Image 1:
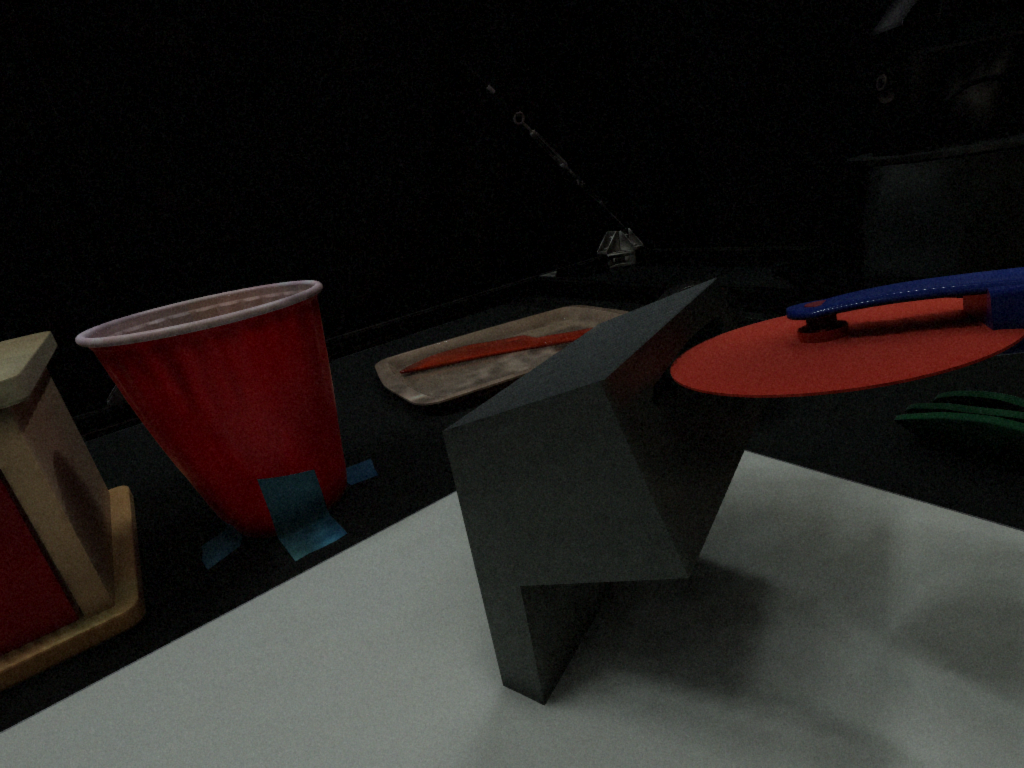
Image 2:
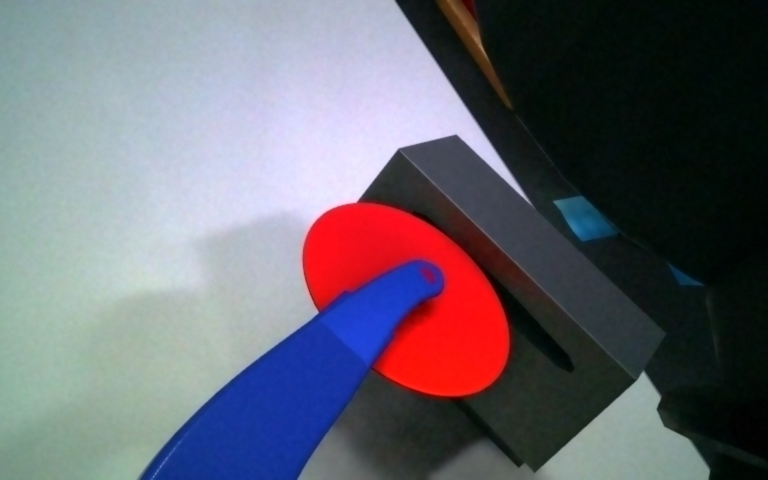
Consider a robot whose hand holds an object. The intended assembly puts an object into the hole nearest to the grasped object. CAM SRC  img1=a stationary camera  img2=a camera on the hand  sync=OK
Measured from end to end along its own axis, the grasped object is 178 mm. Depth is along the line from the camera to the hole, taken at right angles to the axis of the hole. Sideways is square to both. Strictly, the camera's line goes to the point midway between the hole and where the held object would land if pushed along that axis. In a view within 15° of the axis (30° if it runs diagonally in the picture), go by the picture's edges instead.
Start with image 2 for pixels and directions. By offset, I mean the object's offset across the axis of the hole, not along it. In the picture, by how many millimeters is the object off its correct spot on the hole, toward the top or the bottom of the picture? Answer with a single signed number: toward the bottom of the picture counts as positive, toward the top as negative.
-18.6 mm
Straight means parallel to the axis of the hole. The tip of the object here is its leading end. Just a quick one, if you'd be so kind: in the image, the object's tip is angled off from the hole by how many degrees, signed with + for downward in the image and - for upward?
-15.8°
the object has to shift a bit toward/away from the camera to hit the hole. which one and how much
toward, 2.6 mm
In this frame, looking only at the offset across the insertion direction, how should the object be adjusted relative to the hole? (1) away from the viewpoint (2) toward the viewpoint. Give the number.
2
